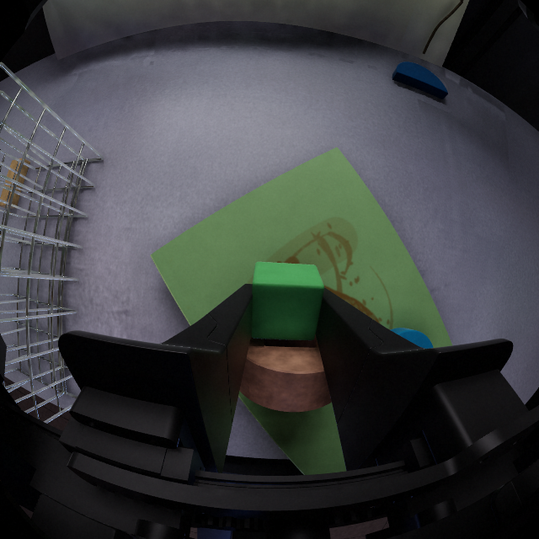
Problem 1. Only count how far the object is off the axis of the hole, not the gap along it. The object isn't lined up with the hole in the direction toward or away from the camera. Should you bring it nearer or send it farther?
Farther

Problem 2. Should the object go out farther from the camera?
Yes

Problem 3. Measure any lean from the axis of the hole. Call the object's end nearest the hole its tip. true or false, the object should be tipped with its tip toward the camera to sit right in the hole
true

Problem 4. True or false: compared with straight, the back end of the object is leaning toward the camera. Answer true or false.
true

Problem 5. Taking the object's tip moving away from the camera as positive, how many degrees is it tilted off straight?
11°

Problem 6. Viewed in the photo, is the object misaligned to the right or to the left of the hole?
Left
